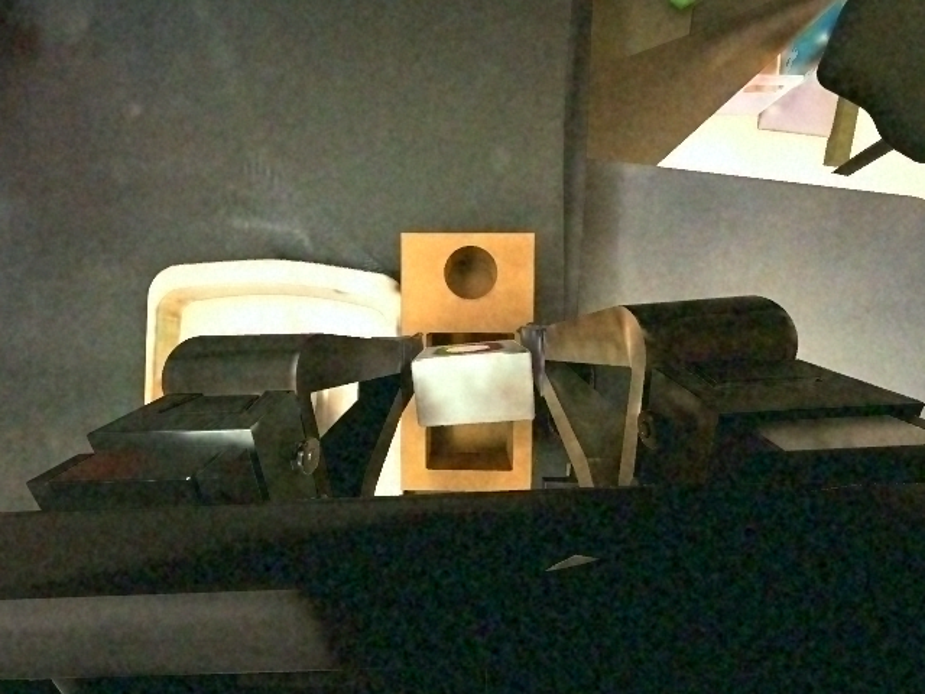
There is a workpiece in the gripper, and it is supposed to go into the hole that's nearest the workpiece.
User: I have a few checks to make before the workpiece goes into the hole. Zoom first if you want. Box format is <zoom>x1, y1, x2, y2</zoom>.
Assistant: <zoom>380, 280, 540, 440</zoom>
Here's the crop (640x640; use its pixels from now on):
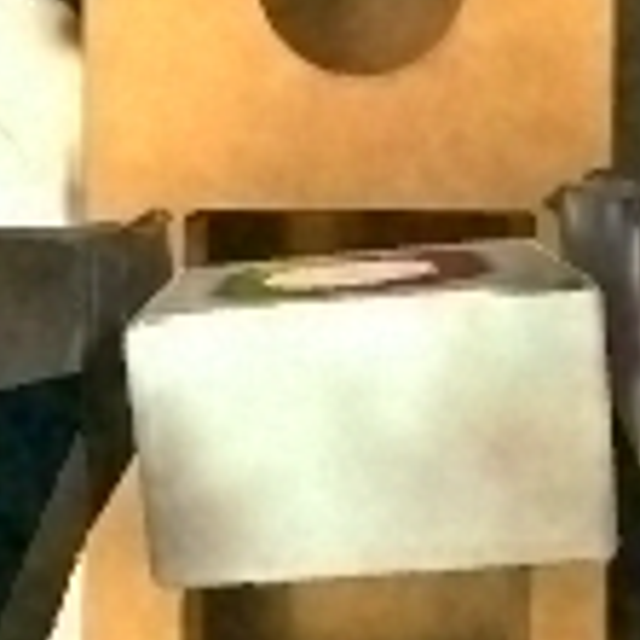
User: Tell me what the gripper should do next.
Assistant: Swing the workpiece's back end 6° toward the top of the picture, pivoting on its leading end. Roll it 5° clockwise, as seen from its back end. Move the workpiece 3 mm toward the top of the picture. Then push it straight in.
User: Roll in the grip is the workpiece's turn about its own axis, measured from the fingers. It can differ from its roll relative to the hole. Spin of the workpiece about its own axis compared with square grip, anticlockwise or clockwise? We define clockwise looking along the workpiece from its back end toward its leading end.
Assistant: anticlockwise
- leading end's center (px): (363, 350)
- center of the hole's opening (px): (358, 316)
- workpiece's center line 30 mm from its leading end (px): (365, 422)
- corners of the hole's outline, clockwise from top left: (182, 208), (536, 210), (534, 424), (182, 421)
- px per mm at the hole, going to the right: 8.8
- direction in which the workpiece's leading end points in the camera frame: [0.02, -0.13, 0.99]
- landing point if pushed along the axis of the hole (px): (362, 342)
